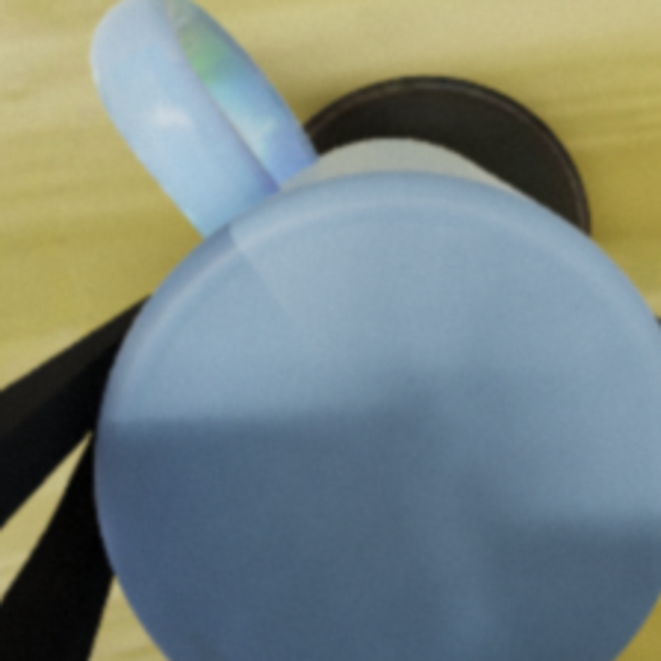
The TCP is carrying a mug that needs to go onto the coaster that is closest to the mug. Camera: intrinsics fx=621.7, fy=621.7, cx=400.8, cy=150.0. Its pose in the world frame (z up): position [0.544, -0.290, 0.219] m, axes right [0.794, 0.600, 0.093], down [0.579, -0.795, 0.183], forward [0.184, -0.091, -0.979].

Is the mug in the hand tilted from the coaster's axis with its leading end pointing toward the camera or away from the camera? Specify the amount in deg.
Away, 8°

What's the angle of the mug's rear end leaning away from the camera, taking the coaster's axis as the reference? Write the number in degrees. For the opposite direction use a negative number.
-8

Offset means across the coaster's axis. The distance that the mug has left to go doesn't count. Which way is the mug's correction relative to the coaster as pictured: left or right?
Right

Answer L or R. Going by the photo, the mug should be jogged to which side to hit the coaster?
R

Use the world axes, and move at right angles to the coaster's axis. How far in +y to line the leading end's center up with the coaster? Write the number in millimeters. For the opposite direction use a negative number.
+8.0

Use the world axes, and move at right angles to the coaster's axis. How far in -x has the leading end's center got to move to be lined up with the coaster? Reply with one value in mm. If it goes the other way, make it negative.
-10.1

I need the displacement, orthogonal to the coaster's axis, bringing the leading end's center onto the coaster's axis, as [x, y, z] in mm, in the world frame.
[10.1, 8.0, 0.0]

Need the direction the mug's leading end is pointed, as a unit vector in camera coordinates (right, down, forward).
[-0.03, -0.06, 1.00]

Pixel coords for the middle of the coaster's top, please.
(425, 249)

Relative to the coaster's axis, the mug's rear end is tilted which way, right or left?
Left

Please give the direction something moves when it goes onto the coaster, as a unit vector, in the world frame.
[0.00, 0.00, -1.00]

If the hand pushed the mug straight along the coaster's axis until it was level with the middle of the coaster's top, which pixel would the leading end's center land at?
(384, 252)

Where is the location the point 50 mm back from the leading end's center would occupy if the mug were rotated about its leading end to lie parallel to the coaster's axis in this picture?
(410, 384)

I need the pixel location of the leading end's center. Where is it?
(391, 284)

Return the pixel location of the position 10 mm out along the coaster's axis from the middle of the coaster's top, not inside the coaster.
(429, 261)
